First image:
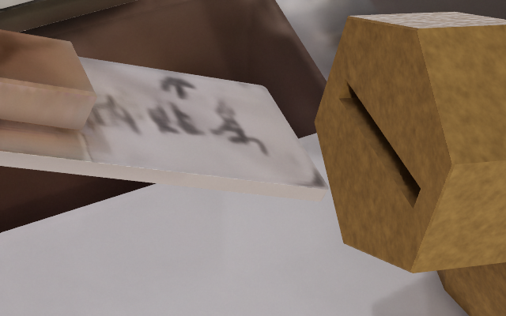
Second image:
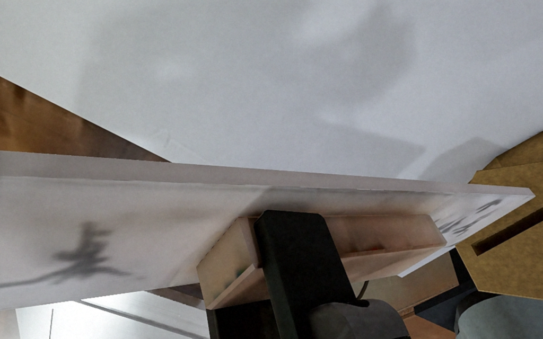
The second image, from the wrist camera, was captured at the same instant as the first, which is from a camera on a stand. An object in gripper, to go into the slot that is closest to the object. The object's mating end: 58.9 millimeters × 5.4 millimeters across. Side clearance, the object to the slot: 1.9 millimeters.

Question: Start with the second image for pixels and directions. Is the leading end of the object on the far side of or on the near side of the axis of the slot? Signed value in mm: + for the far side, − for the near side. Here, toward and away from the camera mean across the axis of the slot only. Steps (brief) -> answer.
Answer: The second image: leading end at (487, 219), slot at (514, 227)
The first image: leading end at (294, 142), slot at (378, 141)
Let g be the gap along the axis, d the offset away from the second image's camera, and s the offset downward in the second image
s ≈ -0.4 mm
In the second image it looks 13.8 mm out along the axis: 0.47 g + 0.88 d = 13.8
In the first image it looks 29.0 mm out along the axis: 0.87 g - 0.01 d - 0.5 s = 29.0
Solving: g = 33.1 mm, d = -2.0 mm
Final answer: -2.0
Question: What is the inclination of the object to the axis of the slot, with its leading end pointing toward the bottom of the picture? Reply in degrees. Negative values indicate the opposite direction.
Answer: -8
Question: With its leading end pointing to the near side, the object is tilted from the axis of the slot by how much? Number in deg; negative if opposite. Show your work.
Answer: Leading end at (487, 219)
50 mm back along its center line: (445, 222)
If it were straight, that would be at (433, 205)
The difference has a component of 14.6 px to the near side
At about 1.68 px/mm, that's 14.6 / 1.68 = 8.7 mm
Its rear end leans asin(8.7 / 50) = 10° that way, so its leading end points to the far side
Final answer: -10
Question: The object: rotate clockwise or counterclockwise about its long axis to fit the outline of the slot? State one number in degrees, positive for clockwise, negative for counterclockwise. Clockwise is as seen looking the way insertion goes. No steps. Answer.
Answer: 1
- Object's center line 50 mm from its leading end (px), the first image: (170, 124)
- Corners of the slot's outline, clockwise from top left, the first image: (345, 78), (420, 188), (413, 208), (338, 98)
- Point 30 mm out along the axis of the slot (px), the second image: (487, 220)
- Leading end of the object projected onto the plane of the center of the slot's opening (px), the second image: (517, 228)
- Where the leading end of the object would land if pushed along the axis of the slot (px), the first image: (376, 136)
